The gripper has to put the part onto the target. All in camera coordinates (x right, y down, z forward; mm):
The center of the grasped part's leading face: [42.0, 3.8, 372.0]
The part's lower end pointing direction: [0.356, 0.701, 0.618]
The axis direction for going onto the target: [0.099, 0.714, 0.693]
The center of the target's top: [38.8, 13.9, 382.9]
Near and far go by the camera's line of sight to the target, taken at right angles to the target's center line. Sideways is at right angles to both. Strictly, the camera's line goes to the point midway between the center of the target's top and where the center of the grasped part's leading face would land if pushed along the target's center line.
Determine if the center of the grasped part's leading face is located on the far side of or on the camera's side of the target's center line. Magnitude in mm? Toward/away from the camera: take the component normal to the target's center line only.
1 mm to the camera's side

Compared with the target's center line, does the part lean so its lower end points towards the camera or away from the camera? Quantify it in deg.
1.8° towards

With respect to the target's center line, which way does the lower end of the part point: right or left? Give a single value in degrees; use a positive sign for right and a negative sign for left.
15.3

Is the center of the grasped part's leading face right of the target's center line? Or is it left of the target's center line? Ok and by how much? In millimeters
5 mm right
